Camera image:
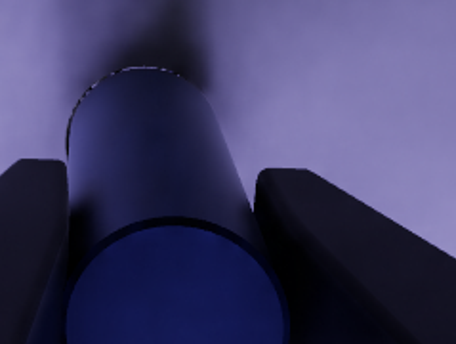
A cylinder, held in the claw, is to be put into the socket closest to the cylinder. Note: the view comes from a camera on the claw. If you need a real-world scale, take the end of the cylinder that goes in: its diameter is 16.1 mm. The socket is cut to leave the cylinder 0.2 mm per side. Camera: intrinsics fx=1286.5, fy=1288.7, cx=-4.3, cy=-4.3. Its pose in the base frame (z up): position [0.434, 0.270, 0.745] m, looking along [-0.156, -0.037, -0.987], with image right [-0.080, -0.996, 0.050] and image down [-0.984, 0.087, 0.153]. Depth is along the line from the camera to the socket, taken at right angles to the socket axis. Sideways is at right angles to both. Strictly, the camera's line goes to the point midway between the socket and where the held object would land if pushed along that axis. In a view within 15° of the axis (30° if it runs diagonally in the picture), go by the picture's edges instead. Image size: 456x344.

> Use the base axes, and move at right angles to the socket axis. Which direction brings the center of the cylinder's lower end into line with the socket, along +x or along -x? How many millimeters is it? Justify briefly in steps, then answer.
Move right ≈ -0.3 mm, along [0.45, -0.89, 0.00]
Move farther from the camera ≈ 1.5 mm, along [-0.89, -0.45, 0.00]
x: -0.3 × 0.45 + 1.5 × -0.89 = -1.5 mm
So: 1.5 mm -x
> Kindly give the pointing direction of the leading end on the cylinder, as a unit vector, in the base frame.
[0.00, -0.12, -0.99]
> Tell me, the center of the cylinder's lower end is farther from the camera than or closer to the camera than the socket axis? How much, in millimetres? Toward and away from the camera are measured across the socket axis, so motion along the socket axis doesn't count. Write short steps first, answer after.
Leading end at [144, 139], socket at [141, 141]
Gap along the axis ≈ 4.8 mm
Pushed straight in, it lands at [137, 128]
Its miss has a component of 13.4 px closer to the camera
Scale that way ≈ 8.67 px/mm
Offset = 13.4 / 8.67 = 1.5 mm
So: 1.5 mm closer
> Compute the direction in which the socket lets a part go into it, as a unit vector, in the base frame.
[0.00, 0.00, -1.00]
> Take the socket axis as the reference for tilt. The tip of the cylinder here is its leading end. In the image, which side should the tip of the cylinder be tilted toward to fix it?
Left
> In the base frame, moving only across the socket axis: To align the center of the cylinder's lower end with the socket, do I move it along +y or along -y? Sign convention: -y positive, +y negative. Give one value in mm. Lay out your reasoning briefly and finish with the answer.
Move right ≈ -0.3 mm, along [0.45, -0.89, 0.00]
Move farther from the camera ≈ 1.5 mm, along [-0.89, -0.45, 0.00]
y: -0.3 × -0.89 + 1.5 × -0.45 = -0.4 mm
So: +0.4
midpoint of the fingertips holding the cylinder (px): [139, 223]
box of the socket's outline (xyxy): [66, 68, 216, 213]
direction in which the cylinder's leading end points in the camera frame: [0.07, -0.16, 0.99]
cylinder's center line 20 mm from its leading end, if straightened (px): [179, 196]
